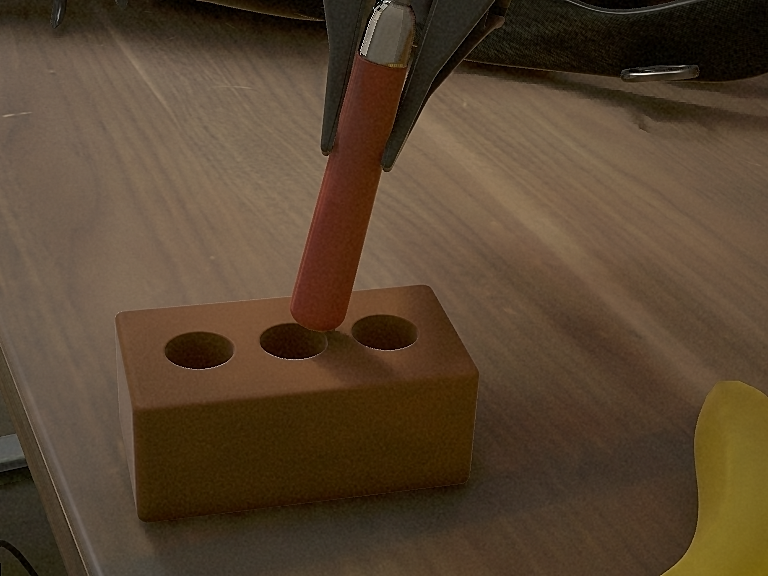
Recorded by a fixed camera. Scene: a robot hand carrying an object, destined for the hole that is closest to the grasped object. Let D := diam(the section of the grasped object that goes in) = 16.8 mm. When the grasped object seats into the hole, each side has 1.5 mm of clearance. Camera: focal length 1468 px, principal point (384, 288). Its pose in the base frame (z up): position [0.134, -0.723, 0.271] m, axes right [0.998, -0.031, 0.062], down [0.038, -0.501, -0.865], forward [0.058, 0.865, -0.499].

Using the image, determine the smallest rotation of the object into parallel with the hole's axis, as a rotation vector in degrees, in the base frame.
[-1, -10, 0]
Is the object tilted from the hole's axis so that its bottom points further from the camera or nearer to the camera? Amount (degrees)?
further, 1°
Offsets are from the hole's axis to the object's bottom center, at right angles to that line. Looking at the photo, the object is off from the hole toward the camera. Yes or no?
No
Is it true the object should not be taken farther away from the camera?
Yes
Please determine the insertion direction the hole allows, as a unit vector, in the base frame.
[0.00, 0.00, -1.00]
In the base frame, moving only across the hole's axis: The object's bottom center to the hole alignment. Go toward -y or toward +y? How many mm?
-y, 4.2 mm
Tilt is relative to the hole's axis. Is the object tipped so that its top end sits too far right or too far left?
right
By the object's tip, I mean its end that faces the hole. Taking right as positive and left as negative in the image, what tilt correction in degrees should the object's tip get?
10°
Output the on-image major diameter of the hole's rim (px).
67 px
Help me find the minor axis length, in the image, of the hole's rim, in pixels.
36 px
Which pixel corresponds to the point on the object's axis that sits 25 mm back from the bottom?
(332, 253)
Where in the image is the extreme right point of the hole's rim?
(327, 342)
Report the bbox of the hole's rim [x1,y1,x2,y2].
[260, 323, 327, 359]
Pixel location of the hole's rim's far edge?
(294, 323)
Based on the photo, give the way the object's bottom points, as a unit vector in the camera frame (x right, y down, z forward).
[-0.24, 0.83, 0.50]
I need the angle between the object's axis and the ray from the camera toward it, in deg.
58°
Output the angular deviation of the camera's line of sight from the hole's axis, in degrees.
58°
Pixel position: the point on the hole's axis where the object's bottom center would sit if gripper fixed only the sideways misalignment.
(294, 331)
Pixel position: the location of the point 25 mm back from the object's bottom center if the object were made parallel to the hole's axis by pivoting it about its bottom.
(317, 250)
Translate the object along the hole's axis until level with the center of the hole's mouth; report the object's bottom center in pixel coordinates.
(313, 334)
